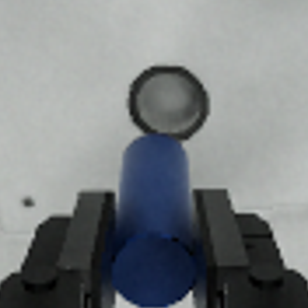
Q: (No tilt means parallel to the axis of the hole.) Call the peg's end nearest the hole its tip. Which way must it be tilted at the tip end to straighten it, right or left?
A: right

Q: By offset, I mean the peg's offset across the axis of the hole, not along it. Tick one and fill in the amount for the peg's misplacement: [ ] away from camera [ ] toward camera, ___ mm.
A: Away from camera, 6.5 mm
